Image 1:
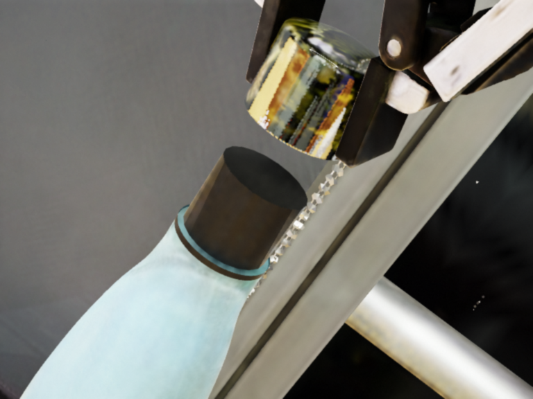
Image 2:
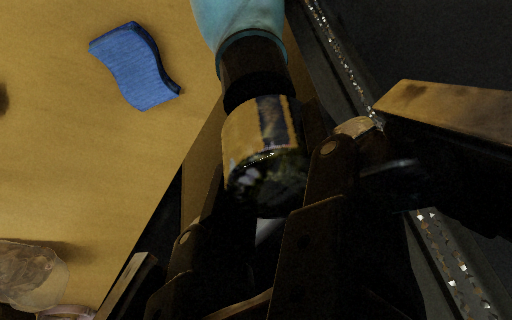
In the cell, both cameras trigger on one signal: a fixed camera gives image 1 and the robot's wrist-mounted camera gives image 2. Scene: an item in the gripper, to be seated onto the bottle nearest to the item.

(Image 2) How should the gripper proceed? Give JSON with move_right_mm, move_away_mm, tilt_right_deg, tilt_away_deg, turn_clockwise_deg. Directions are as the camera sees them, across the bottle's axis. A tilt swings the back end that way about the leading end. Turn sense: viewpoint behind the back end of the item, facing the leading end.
{"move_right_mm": -0.7, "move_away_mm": 0.7, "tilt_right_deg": 1, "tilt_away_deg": 4, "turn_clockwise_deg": 0}
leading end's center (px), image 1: (296, 126)
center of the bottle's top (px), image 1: (266, 176)
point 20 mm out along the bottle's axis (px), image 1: (297, 129)
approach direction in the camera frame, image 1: [-0.51, 0.76, 0.41]
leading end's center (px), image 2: (268, 133)
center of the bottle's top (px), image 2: (259, 102)
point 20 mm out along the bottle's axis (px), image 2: (266, 133)
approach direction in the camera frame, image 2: [-0.14, -0.77, 0.62]
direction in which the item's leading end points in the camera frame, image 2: [-0.12, -0.73, 0.67]
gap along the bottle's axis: 20.9 mm
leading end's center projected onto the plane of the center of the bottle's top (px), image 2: (261, 100)
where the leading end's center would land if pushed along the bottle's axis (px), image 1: (264, 174)

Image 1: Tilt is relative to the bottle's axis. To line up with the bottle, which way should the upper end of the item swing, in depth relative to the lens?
Away from the lens

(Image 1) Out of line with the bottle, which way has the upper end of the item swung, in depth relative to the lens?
Toward the lens
